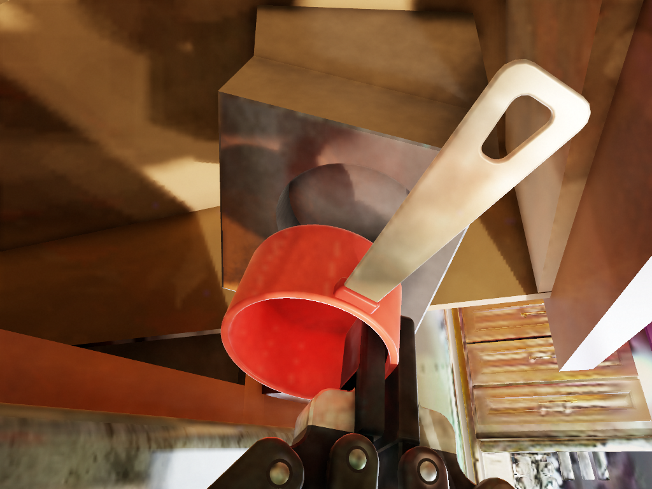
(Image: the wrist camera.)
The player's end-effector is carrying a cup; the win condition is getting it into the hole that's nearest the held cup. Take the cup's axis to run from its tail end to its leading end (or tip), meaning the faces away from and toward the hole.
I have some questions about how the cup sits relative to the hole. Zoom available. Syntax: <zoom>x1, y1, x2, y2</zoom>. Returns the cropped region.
<zoom>210, 20, 570, 380</zoom>
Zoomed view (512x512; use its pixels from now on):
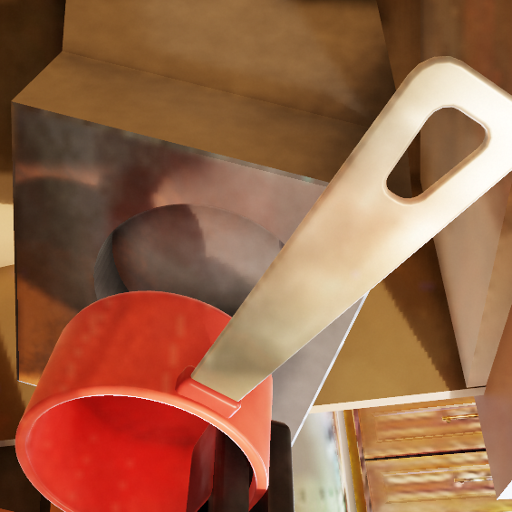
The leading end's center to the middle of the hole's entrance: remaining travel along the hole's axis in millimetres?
22.6 mm
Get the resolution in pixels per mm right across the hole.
3.8
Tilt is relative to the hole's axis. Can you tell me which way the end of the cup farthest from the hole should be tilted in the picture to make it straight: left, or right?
Left
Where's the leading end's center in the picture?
(164, 368)
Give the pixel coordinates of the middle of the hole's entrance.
(198, 299)
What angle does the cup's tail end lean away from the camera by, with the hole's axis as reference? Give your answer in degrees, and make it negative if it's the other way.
-0.8
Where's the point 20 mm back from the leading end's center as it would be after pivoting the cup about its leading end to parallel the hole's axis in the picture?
(143, 432)
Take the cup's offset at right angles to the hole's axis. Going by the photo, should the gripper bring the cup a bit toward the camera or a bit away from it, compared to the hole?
A bit toward the camera, 4.6 mm.
